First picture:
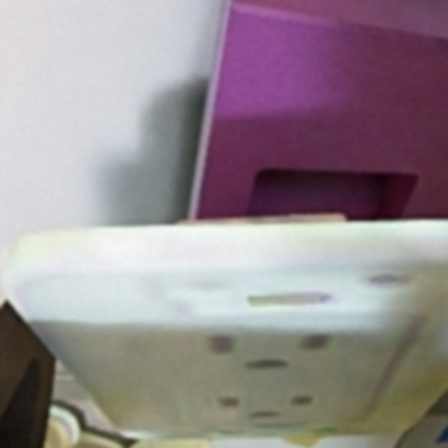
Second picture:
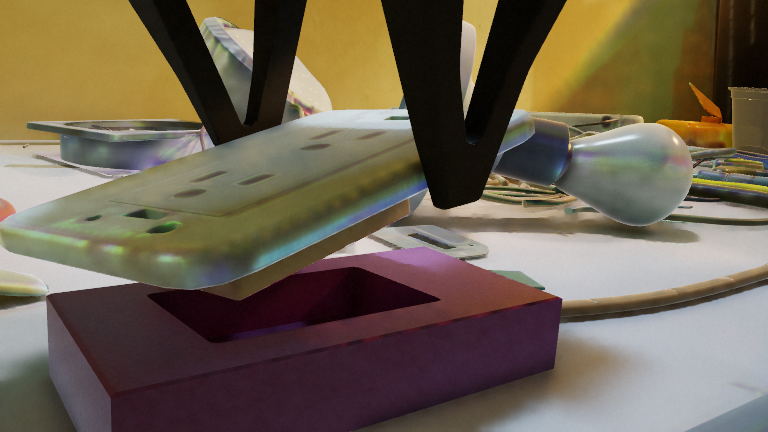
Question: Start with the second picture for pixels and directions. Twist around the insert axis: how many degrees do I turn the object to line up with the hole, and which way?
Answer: 11.1°, clockwise
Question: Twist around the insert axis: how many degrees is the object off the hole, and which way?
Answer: 11.1°, counterclockwise
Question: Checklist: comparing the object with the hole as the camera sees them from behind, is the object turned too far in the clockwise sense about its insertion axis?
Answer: No
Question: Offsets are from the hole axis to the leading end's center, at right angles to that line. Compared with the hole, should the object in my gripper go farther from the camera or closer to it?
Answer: It should go closer to the camera.
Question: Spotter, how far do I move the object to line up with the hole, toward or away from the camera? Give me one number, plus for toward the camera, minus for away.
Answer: +13 mm
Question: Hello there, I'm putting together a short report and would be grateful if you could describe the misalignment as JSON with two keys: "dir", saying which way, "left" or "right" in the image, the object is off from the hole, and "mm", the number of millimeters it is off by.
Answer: {"dir": "left", "mm": 2}
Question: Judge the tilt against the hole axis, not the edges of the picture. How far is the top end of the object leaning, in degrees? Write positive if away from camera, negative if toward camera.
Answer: -6.4°
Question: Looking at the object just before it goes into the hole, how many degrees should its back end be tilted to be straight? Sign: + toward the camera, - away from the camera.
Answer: -6.4°
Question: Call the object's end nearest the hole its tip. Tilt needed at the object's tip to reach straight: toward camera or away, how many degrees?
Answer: Toward, 6.4°
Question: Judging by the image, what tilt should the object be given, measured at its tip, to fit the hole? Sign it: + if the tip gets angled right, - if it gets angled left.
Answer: -13.3°
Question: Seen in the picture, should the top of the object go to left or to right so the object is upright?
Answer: right
